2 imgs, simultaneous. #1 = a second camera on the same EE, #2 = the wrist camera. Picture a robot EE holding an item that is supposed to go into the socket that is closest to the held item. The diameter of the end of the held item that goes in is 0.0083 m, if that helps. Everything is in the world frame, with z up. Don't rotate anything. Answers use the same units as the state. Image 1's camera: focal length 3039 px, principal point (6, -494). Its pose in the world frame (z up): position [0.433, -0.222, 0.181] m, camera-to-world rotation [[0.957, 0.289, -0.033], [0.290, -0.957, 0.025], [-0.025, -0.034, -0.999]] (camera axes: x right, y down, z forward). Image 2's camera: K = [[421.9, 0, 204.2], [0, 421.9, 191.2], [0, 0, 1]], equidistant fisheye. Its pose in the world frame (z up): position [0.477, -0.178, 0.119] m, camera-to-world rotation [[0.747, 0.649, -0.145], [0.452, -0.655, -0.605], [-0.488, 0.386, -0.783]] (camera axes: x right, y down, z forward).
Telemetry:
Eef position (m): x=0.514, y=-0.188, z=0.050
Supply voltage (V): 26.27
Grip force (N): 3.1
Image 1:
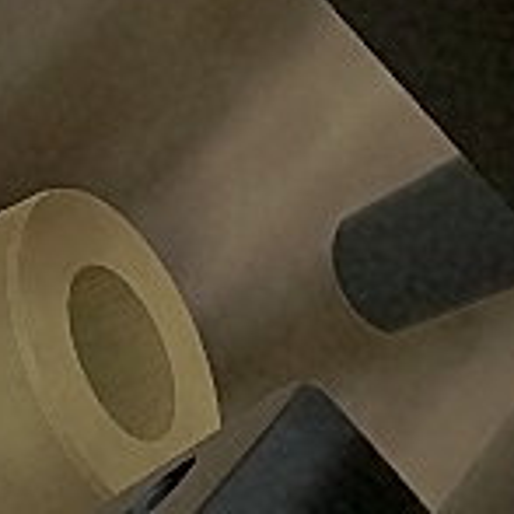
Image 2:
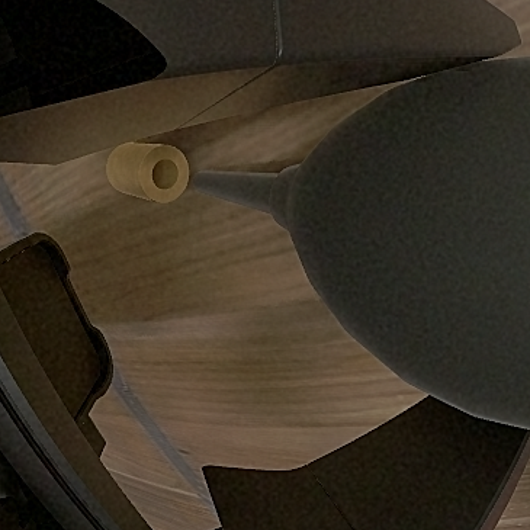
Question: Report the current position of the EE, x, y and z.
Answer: x=0.514, y=-0.188, z=0.050

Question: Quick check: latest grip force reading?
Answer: 3.1 N

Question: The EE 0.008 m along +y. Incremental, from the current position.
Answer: x=0.000, y=0.008, z=0.000

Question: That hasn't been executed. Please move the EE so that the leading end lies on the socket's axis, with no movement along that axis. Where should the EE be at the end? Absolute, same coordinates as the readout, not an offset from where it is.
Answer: x=0.511, y=-0.187, z=0.054
